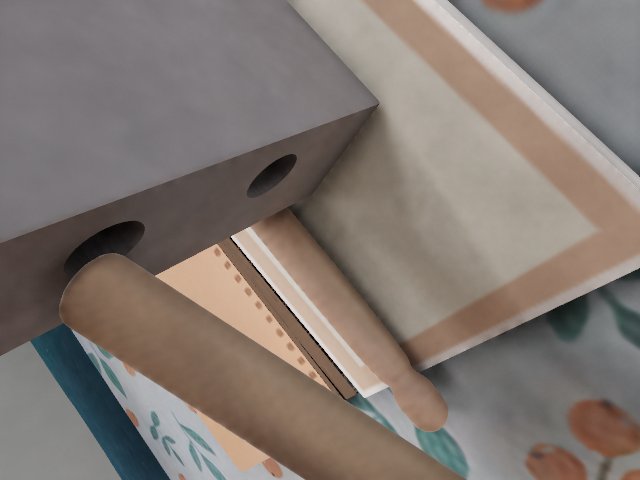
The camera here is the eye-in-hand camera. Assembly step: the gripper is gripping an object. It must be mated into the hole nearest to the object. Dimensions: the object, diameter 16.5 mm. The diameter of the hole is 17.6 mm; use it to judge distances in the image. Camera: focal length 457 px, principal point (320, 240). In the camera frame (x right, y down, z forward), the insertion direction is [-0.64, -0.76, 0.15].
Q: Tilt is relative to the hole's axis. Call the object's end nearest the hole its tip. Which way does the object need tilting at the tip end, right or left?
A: Right
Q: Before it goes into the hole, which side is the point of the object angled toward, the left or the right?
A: It's angled toward the left.
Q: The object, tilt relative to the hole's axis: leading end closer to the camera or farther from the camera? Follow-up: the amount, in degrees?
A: Closer, 2°
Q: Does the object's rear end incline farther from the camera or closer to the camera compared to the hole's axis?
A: Farther
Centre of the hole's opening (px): (106, 249)
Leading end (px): (78, 278)
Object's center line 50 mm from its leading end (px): (291, 416)
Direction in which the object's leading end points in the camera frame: [-0.83, -0.55, -0.02]
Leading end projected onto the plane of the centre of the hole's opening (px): (70, 267)
